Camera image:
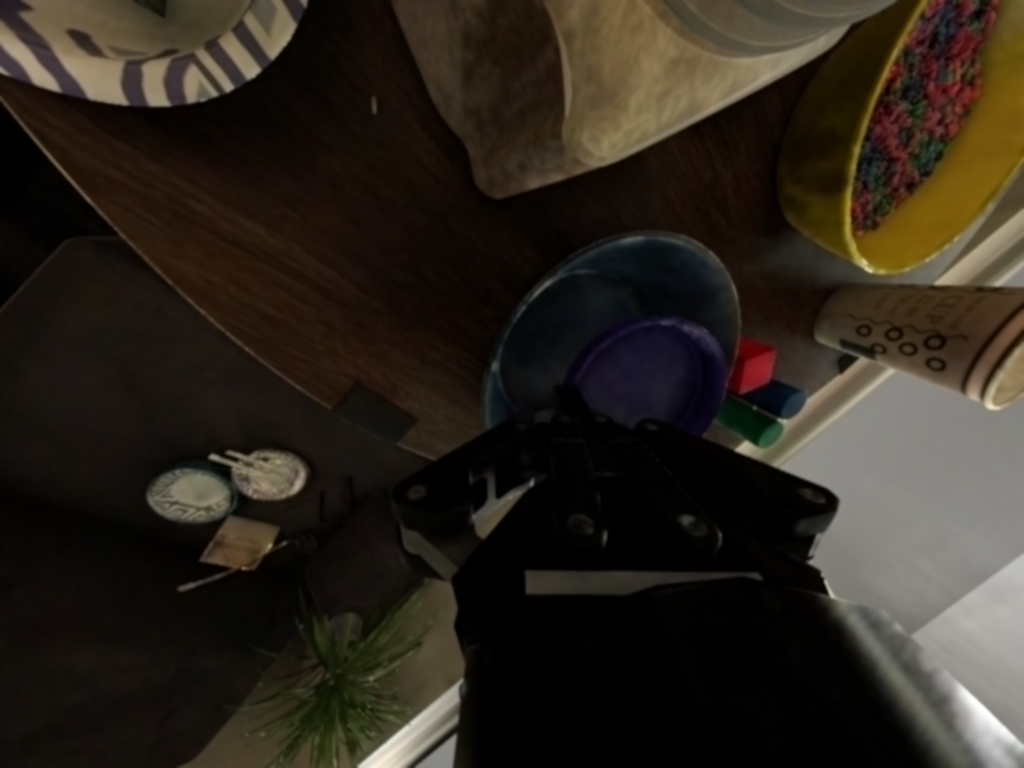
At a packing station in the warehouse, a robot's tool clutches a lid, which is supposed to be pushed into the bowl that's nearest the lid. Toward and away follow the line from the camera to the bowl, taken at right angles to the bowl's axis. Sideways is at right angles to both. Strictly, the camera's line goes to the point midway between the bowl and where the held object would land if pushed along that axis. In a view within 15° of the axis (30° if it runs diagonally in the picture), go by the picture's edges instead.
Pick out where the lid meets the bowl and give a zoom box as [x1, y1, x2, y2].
[370, 110, 840, 580]
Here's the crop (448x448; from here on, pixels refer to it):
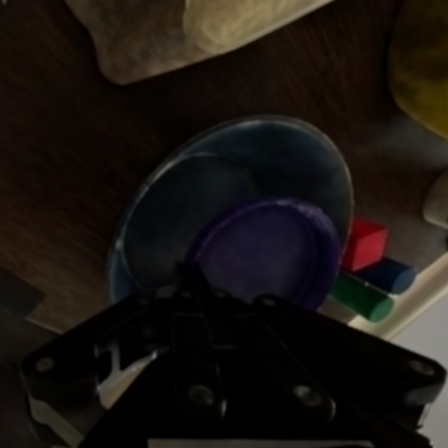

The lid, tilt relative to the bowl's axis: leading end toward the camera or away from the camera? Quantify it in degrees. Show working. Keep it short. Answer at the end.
If it were straight, the lid would be seen about 48° from end-on
It's seen about 40° from end-on
Its rear end leans 48 - 40 = 8° toward the camera, so its leading end points away from the camera
So: away, 8 degrees

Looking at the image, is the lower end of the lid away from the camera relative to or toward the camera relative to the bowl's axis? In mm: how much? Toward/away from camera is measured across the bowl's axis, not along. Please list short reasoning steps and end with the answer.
Leading end at [250, 270], bowl at [238, 267]
Gap along the axis ≈ 9.1 mm
Pushed straight in, it lands at [241, 264]
Its miss has a component of 0.6 px away from the camera
Scale that way ≈ 1.13 px/mm
Offset = 0.6 / 1.13 = 0.5 mm
So: away, 0.5 mm
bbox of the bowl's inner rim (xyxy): [111, 122, 343, 367]
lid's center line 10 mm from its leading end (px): [259, 277]
